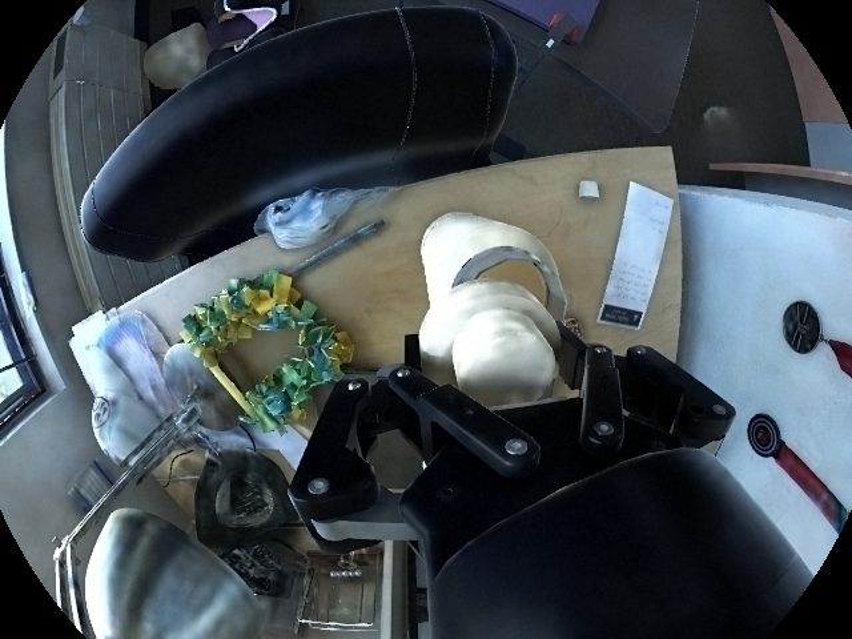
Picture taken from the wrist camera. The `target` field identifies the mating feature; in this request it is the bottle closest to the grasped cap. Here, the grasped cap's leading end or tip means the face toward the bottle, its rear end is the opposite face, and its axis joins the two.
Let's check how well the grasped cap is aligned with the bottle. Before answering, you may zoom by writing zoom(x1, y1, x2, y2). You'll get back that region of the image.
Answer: zoom(320, 210, 660, 550)
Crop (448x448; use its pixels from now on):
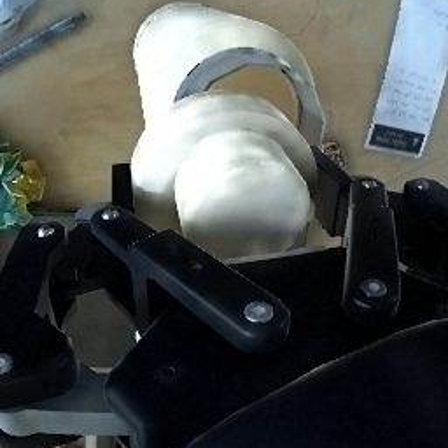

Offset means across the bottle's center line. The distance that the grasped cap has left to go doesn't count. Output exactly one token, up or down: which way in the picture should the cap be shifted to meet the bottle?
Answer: up

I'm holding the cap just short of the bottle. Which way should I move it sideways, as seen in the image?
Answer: Right.

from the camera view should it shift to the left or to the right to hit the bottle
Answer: to the right

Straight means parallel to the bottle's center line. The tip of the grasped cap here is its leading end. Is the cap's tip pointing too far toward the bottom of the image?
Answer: No

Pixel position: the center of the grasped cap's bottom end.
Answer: (216, 170)

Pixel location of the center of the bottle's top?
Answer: (257, 137)

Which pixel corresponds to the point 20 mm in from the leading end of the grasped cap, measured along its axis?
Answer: (227, 197)

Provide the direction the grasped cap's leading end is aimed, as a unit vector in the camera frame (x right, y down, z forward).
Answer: [-0.04, -0.45, 0.89]

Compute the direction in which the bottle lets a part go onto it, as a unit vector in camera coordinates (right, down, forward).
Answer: [-0.04, -0.36, 0.93]

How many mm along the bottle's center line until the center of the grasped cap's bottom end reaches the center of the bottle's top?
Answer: 5.6 mm

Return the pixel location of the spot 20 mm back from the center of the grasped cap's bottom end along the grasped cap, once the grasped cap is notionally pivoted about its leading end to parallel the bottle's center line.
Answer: (227, 193)

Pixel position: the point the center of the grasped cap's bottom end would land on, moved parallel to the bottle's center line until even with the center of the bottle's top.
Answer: (214, 164)

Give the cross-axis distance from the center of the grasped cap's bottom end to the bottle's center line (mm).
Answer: 21.6
